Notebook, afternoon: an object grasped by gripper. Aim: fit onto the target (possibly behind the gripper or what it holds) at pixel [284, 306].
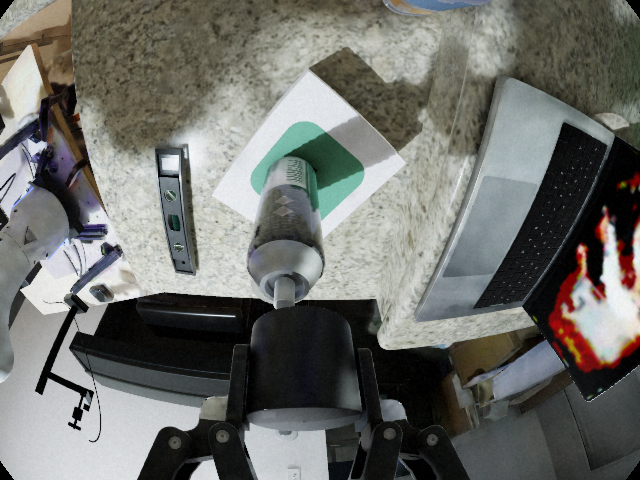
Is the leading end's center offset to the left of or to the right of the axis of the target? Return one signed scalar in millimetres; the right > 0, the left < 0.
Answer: 9.4
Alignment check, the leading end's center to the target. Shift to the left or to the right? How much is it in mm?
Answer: Left, 9.4 mm
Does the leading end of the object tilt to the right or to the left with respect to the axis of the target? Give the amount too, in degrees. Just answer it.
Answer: 0°
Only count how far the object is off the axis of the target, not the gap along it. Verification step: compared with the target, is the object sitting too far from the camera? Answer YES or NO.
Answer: YES
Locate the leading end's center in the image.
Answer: x=301, y=334
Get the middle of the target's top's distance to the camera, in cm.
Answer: 15.1 cm
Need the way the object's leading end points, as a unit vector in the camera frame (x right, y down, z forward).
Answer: [-0.06, -0.63, 0.78]
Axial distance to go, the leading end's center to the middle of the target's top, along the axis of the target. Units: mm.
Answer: 17.0 mm
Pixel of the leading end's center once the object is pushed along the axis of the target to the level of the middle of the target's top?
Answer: x=300, y=308
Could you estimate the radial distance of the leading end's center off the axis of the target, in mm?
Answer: 9.6 mm
